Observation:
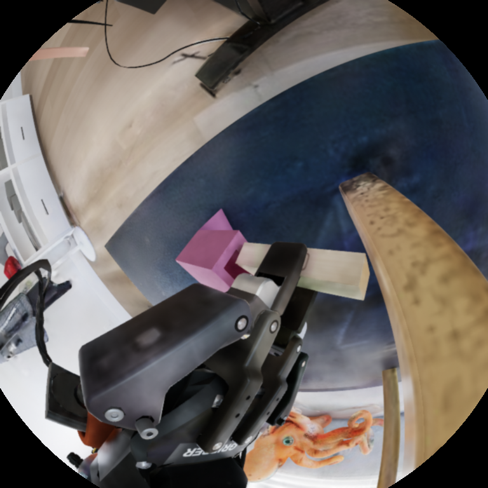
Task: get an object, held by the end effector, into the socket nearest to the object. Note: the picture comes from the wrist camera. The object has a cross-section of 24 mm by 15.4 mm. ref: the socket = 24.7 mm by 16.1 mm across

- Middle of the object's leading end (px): x=250, y=260
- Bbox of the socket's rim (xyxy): [223, 249, 253, 288]
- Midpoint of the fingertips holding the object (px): x=299, y=262
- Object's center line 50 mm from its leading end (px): x=318, y=271
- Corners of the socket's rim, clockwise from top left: x=236, y=249, x=253, y=270, x=242, y=288, x=223, y=268
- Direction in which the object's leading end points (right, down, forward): [-0.69, -0.07, 0.72]
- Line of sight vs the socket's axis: 46 deg
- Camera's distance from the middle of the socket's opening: 13.5 cm
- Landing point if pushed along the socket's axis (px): x=244, y=259
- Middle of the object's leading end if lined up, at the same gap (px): x=246, y=270
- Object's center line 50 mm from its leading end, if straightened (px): x=319, y=270
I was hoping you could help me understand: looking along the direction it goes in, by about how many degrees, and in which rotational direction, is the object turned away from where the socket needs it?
12° counterclockwise
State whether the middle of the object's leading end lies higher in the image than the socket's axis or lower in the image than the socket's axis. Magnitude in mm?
Higher, 7 mm
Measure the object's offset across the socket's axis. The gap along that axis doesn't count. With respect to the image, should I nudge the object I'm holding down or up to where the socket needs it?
down
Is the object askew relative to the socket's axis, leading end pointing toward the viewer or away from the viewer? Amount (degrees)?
Away, 1 deg
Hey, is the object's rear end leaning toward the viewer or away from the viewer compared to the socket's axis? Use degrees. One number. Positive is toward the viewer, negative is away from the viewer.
1
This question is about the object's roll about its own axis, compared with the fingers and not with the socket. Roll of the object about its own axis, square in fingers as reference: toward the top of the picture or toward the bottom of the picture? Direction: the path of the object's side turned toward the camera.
Down
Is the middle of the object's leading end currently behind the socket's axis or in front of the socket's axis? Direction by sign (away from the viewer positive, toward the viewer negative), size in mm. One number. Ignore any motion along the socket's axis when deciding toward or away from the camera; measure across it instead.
3
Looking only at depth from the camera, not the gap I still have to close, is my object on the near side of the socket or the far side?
It's on the far side.
